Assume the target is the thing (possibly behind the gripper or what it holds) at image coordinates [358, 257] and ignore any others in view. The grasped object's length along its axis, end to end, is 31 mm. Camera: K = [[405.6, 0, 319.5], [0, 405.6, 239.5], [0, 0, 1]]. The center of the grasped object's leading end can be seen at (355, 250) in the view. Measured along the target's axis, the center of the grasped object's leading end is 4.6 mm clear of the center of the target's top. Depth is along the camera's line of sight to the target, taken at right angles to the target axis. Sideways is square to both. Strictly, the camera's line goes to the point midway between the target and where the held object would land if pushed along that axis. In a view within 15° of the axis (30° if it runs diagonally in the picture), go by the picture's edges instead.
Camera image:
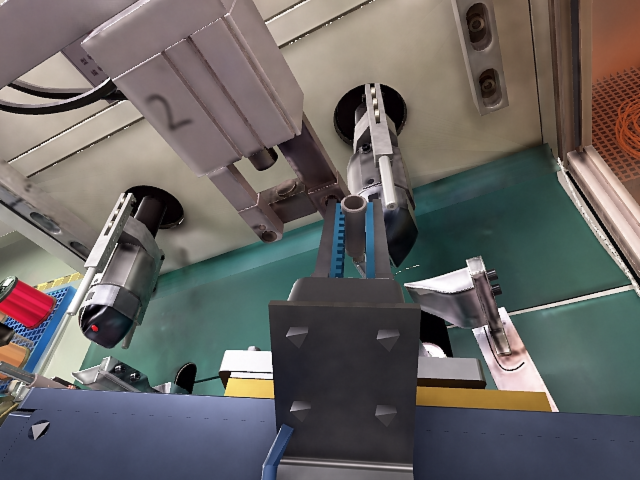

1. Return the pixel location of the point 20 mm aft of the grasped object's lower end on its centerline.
(354, 220)
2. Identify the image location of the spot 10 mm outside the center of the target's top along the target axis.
(350, 244)
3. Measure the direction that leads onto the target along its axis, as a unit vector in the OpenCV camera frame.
[0.44, 0.61, 0.66]
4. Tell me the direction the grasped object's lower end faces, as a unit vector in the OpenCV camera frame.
[0.08, 0.67, 0.74]
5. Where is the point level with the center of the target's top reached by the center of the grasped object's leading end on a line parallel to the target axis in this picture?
(358, 255)
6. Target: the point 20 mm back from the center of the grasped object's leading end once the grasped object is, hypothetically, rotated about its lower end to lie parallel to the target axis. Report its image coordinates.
(337, 223)
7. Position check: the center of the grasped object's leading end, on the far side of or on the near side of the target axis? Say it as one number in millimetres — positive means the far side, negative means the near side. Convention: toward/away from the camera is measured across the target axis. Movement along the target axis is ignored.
+0.6
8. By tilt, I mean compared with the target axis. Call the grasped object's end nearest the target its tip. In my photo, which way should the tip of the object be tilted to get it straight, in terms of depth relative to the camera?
Toward the camera
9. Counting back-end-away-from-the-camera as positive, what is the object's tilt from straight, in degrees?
-8.8 degrees
